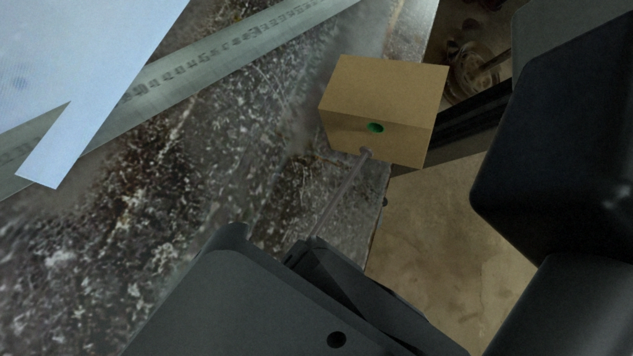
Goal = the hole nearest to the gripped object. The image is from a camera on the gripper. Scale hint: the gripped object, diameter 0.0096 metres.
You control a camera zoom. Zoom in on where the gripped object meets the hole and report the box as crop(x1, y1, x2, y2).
crop(320, 100, 430, 210)
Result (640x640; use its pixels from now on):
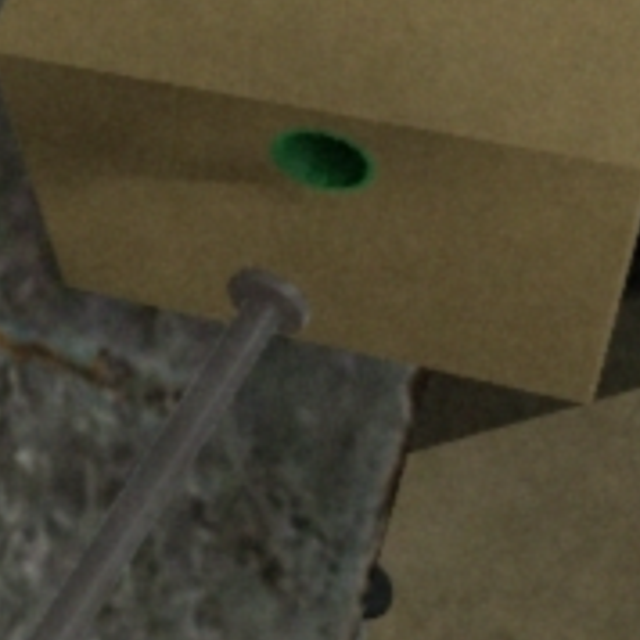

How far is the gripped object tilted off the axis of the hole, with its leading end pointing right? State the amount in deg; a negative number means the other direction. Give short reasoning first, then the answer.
Leading end at (275, 289)
30 mm back along its center line: (139, 504)
If it were straight, that would be at (192, 532)
The difference has a component of 58.9 px left
At about 9.6 px/mm, that's 58.9 / 9.6 = 6.1 mm
Its back end leans asin(6.1 / 30) = 12° that way, so its leading end points right
Answer: +12
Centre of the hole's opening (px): (322, 161)
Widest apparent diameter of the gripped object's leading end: 85 px
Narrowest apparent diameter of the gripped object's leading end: 41 px
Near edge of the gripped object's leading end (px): (283, 268)
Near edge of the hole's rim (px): (331, 136)
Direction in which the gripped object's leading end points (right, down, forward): [0.53, -0.79, 0.31]
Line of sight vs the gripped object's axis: 62°
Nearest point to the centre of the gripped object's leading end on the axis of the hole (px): (279, 286)
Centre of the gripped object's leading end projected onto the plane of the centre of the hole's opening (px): (319, 164)
